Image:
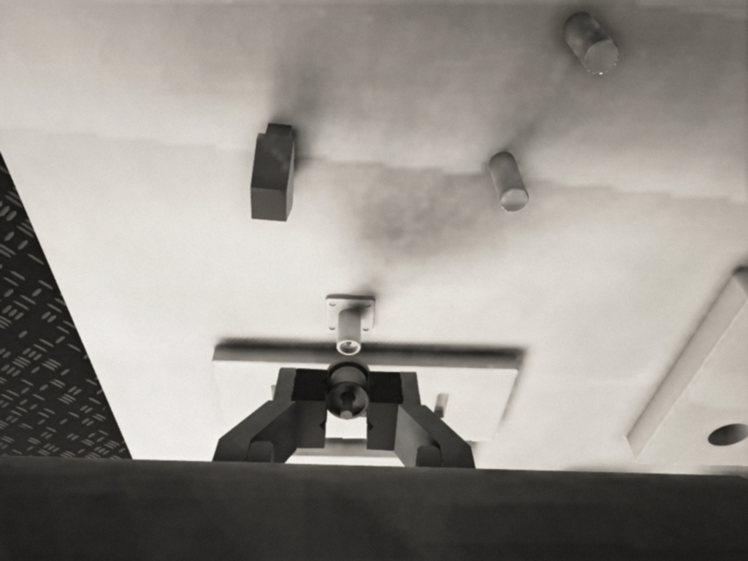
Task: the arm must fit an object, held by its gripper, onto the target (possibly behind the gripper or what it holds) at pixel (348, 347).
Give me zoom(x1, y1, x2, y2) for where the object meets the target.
zoom(300, 310, 460, 470)
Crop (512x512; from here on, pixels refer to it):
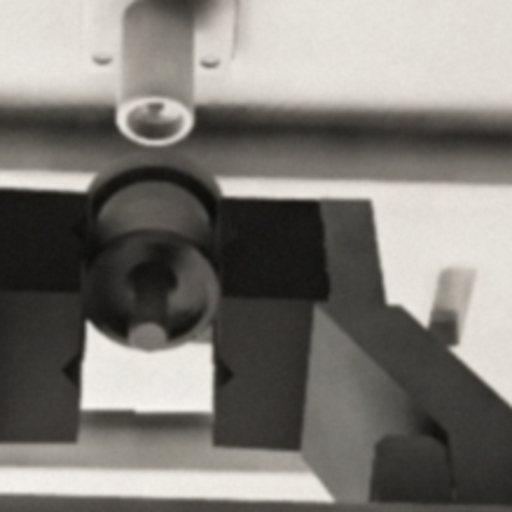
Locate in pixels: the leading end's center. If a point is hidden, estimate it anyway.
[154, 211]
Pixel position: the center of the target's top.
[155, 121]
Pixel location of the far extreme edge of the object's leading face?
[152, 273]
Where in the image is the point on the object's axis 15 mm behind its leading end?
[151, 293]
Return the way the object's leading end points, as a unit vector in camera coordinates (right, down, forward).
[-0.02, -0.35, 0.94]
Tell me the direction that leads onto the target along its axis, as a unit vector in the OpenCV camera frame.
[-0.01, -0.67, 0.74]
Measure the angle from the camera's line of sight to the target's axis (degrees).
49
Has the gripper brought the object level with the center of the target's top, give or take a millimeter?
no
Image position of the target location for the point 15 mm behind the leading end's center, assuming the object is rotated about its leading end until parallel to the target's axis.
[150, 337]
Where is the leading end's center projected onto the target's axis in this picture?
[152, 220]
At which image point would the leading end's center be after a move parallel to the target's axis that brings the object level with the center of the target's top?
[157, 112]
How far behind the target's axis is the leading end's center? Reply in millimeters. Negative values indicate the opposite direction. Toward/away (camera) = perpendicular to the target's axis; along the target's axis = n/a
-1.5
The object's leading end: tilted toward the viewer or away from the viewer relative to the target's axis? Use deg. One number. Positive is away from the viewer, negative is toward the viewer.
22
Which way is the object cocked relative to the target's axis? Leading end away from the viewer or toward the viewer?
away
